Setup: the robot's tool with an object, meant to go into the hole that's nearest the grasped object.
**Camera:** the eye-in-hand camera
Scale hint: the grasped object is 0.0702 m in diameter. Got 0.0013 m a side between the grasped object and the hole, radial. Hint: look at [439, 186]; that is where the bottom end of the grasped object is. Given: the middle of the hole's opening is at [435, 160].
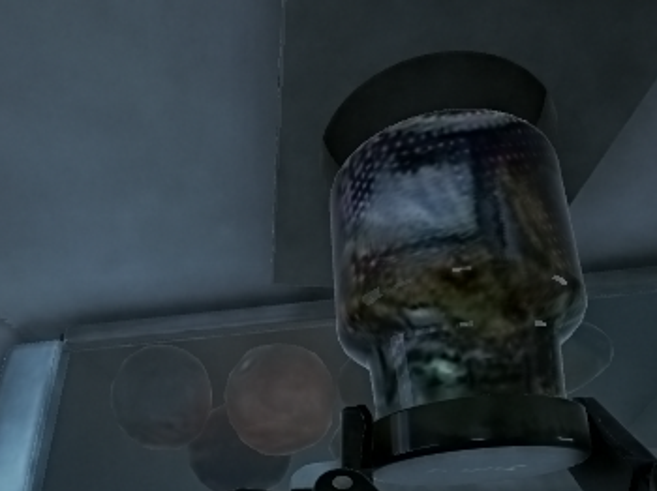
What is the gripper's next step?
Tilt the object's rear end 7° toward the viewer, pivoting on its leading end. Move the object 5.2 mm toward the viewer. Then push it straight in.
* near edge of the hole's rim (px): [422, 55]
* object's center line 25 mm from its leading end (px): [448, 255]
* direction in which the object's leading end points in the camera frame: [-0.05, -0.95, 0.32]
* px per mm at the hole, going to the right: 3.3
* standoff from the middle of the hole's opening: 5.8 mm
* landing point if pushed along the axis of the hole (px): [437, 172]
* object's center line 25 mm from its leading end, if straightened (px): [447, 249]
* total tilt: 7°
